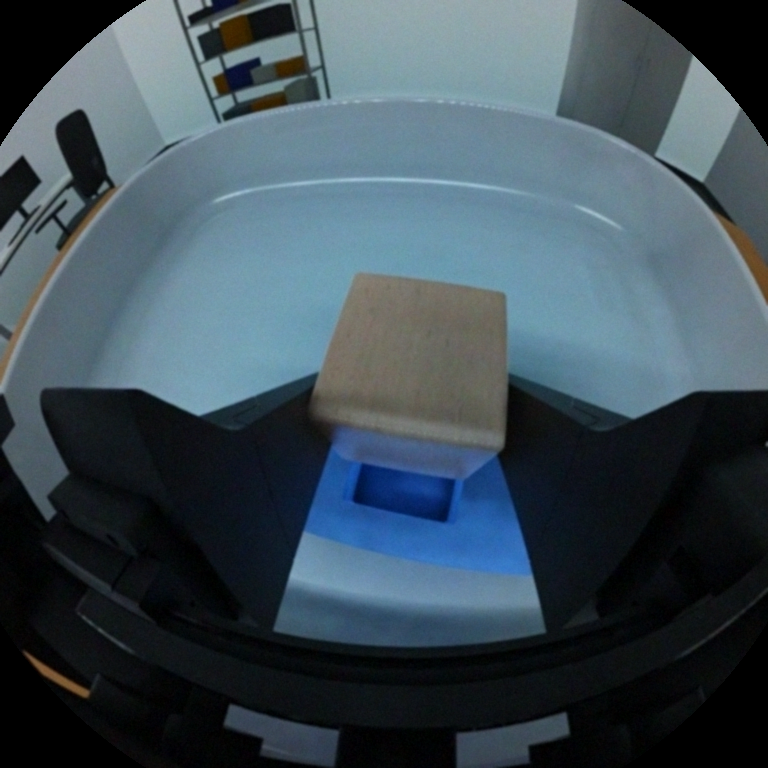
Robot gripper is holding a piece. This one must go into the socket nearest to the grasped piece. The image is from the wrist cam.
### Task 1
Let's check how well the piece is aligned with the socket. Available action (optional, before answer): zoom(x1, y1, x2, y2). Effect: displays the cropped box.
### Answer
zoom(220, 300, 540, 620)
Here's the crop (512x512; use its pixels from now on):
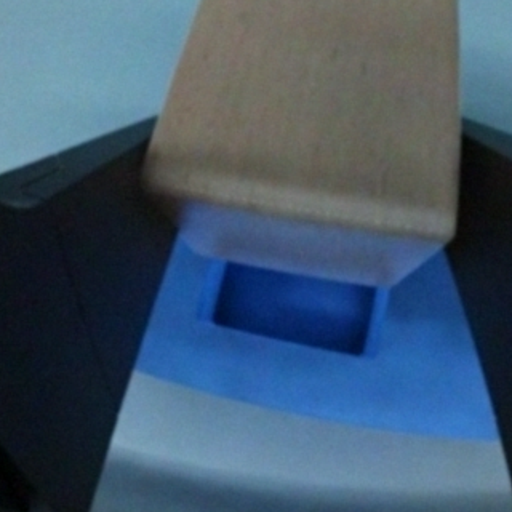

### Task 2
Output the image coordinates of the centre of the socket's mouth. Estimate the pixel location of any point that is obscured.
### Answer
(304, 252)

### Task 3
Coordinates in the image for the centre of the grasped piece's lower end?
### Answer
(309, 177)

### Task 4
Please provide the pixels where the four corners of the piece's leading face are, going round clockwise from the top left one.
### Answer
(237, 80), (411, 106), (392, 290), (192, 254)

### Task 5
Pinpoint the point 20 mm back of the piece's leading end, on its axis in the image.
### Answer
(313, 140)

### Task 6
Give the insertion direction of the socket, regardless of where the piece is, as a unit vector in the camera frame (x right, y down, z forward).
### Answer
[0.07, 0.39, 0.92]

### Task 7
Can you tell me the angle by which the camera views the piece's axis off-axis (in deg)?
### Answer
21.0

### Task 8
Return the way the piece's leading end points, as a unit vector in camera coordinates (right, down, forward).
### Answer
[0.05, 0.44, 0.90]

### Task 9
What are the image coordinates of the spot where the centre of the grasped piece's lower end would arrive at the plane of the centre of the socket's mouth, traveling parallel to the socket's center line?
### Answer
(307, 205)

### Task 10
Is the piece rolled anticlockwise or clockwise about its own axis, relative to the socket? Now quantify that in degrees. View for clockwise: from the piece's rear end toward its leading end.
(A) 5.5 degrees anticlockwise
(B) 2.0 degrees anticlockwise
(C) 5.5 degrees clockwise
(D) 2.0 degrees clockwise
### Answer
B

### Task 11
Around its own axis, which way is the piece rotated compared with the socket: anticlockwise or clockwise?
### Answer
Anticlockwise

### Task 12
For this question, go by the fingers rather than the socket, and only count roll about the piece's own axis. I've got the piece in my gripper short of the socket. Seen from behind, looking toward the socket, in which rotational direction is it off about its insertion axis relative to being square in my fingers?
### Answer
Clockwise

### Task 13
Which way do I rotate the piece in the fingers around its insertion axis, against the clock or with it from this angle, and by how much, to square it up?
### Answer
Against the clock, 9.7°

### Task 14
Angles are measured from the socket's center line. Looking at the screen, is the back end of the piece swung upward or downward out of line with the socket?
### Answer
upward

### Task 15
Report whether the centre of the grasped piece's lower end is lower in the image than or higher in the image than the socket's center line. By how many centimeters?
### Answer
1.33 cm higher

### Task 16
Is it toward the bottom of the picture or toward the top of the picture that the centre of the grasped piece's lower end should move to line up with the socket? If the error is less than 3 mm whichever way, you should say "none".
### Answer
Down
